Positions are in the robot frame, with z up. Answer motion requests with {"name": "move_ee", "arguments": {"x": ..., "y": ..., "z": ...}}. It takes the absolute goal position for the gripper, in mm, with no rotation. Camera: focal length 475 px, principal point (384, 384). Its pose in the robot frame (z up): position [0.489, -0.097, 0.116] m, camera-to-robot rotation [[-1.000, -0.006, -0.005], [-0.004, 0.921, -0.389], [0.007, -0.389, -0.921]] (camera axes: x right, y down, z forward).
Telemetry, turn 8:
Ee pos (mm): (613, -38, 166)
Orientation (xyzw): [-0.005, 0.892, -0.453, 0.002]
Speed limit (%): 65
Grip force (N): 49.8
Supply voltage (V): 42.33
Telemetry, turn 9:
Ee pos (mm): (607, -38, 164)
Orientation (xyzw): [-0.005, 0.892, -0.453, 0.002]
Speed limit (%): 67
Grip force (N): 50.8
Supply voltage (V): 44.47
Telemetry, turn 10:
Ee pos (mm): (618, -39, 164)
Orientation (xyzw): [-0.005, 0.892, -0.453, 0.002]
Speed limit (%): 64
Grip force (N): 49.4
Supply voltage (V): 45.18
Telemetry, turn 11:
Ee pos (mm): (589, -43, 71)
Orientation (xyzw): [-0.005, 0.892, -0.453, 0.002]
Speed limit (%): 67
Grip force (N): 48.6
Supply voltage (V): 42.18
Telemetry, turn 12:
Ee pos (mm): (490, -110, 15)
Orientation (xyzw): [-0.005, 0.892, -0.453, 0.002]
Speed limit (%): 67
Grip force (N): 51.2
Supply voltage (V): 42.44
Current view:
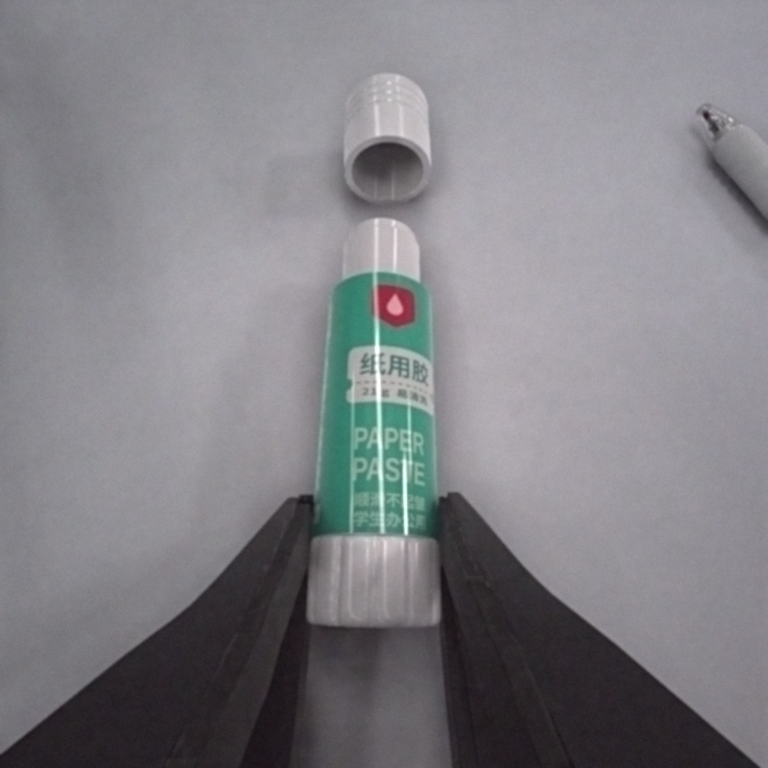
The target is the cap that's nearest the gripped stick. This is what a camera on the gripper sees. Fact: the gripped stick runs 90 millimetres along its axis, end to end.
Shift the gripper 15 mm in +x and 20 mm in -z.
{"name": "move_ee", "arguments": {"x": 505, "y": -110, "z": -5}}
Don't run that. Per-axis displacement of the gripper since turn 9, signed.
(-117, -72, -149)
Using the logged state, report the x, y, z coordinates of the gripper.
(490, -110, 15)
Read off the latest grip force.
51.2 N
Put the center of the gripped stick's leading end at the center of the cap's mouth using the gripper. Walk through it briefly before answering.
Now at (490, -110, 15)
Move by (-1, -27, -2)
x: 490 - 1 = 489
y: -110 - 27 = -137
z: 15 - 2 = 13
Final answer: {"name": "move_ee", "arguments": {"x": 489, "y": -137, "z": 13}}
